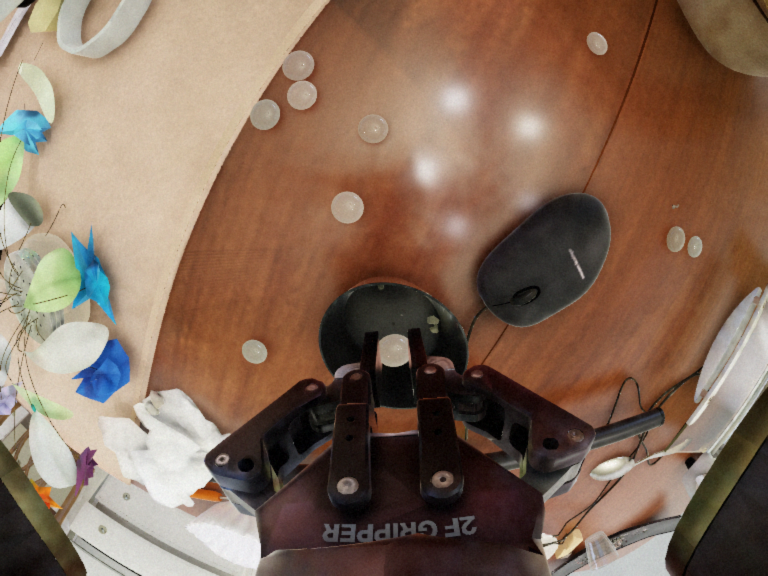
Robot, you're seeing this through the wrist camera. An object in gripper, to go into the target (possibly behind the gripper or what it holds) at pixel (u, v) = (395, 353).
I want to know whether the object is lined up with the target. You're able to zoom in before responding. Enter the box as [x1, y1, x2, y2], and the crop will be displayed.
[210, 190, 470, 450]
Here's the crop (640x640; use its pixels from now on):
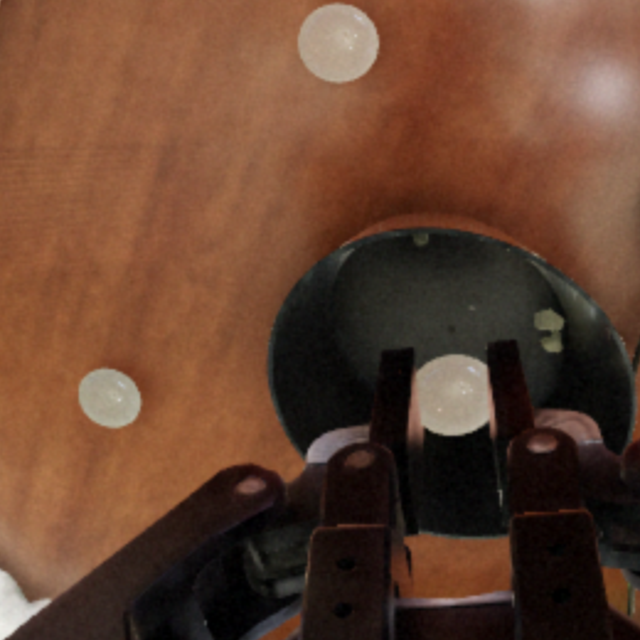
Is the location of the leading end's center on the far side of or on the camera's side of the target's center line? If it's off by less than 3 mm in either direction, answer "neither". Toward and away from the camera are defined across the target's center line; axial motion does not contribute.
Camera's side
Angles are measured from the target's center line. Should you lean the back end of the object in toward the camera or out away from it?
toward
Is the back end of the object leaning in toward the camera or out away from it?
away
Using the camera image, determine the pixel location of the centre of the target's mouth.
[455, 402]
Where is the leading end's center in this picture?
[453, 384]
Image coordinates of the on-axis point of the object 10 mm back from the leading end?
[455, 412]
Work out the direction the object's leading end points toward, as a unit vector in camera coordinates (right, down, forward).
[-0.01, -0.45, 0.89]
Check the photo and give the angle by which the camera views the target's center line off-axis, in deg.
32.4
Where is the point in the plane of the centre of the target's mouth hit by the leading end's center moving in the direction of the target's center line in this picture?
[452, 366]
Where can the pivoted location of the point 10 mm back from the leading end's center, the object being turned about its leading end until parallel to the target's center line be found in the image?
[454, 408]
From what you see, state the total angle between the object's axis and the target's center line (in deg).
5.8
